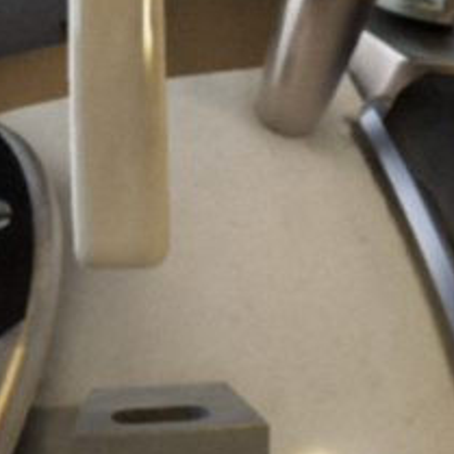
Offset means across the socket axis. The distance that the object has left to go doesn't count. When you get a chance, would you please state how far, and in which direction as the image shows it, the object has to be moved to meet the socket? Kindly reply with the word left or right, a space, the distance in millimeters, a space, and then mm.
right 4.9 mm
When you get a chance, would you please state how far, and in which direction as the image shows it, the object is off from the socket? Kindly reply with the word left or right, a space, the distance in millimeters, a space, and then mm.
left 4.9 mm
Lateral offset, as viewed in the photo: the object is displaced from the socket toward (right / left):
Left
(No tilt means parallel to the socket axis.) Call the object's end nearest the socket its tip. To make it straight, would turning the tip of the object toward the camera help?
Yes
